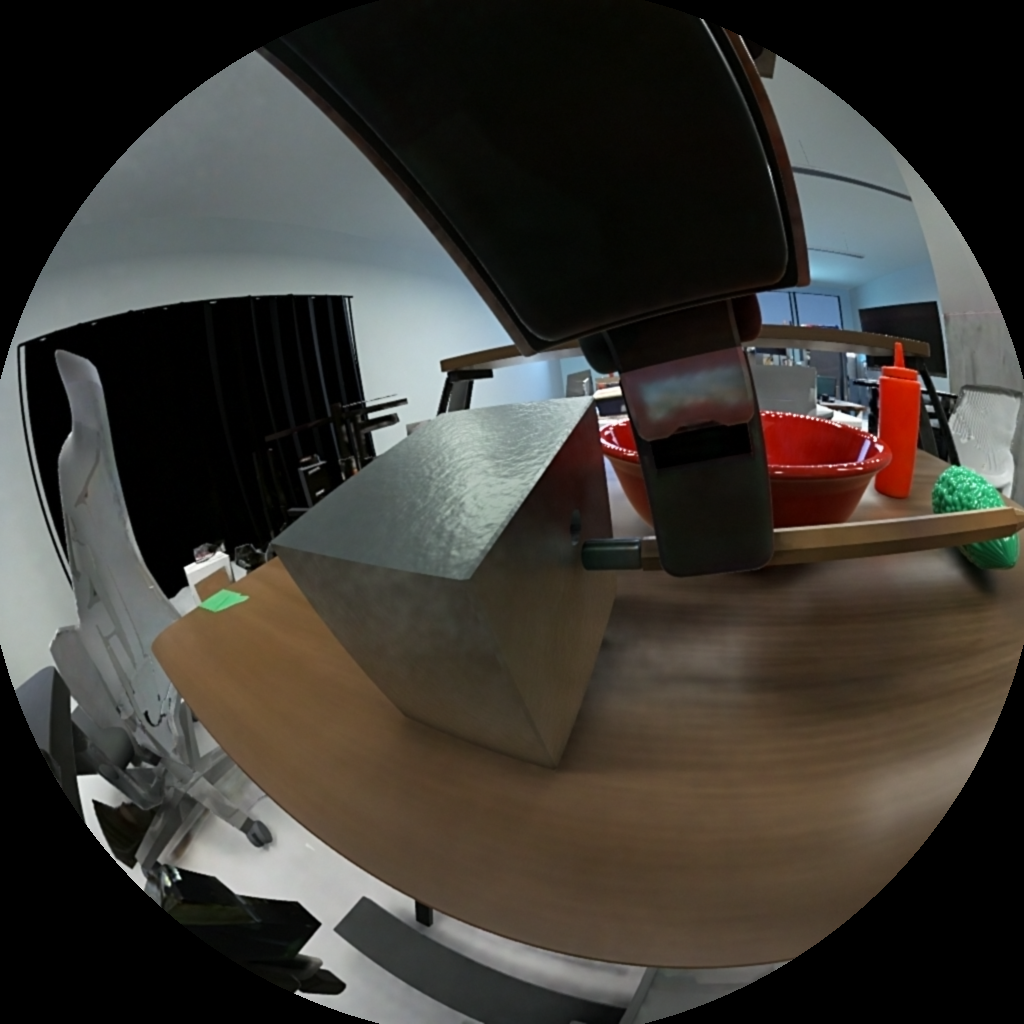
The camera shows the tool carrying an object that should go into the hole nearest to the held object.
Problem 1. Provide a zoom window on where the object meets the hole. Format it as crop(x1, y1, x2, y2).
crop(530, 480, 690, 640)
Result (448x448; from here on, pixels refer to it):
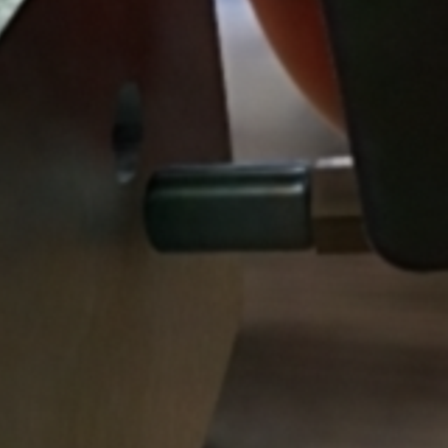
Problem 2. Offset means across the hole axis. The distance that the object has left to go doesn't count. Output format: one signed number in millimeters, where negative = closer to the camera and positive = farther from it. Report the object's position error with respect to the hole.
3.8
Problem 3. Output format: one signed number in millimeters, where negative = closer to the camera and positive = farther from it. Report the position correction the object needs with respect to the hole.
-3.8
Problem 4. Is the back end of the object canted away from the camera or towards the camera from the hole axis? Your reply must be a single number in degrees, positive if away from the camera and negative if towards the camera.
-3
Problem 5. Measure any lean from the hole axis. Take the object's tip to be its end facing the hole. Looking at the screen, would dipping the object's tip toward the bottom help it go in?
No
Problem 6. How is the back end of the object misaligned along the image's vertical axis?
Tilted up
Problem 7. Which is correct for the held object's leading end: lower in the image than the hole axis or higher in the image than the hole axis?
Lower
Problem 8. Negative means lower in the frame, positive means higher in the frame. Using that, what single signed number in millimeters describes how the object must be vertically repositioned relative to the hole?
+5.9 mm
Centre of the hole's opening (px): (128, 131)
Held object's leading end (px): (153, 211)
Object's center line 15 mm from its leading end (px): (344, 205)
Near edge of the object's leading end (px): (139, 211)
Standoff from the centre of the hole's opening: 1.3 mm
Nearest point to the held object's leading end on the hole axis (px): (144, 132)
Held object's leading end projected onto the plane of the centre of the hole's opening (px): (137, 209)
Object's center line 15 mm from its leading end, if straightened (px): (345, 223)
